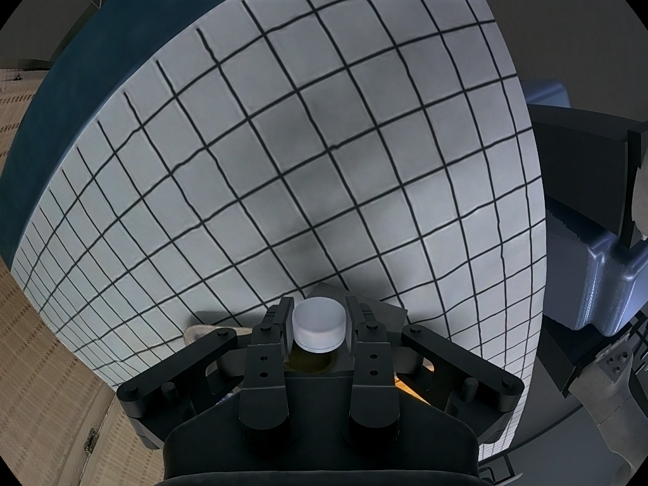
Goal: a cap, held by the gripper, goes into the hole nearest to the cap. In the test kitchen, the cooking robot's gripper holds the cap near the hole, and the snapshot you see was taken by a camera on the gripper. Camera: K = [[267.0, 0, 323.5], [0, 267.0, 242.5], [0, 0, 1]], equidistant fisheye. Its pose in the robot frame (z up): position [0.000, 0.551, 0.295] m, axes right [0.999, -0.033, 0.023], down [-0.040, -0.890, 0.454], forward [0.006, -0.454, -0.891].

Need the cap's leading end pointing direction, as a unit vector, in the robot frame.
[-0.03, -1.00, -0.01]

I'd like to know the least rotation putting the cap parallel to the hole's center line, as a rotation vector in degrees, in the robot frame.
[0, 0, -6]

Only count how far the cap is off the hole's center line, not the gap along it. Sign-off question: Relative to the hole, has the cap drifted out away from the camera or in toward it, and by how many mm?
Out away from the camera, 2.1 mm

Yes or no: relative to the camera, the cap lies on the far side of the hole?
Yes

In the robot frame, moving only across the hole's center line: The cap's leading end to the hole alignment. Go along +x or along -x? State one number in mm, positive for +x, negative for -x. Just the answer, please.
-6.3

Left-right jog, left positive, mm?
6.2 mm

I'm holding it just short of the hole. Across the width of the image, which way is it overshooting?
To the right.

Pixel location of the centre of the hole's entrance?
[307, 351]

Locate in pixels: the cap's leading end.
[319, 333]

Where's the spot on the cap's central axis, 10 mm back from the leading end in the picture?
[319, 321]

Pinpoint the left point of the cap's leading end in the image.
[293, 332]

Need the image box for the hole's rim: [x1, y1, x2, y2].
[280, 332, 333, 372]

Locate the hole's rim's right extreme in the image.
[333, 354]

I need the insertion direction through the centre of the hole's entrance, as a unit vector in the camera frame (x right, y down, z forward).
[-0.10, 0.89, 0.45]

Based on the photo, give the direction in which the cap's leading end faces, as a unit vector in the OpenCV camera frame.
[0.00, 0.89, 0.46]

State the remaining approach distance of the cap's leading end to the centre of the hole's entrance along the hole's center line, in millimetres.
15.6 mm

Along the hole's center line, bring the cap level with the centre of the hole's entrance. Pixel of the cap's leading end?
[317, 350]

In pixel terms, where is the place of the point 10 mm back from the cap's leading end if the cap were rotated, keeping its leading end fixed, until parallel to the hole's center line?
[321, 321]

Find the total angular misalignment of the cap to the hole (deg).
6
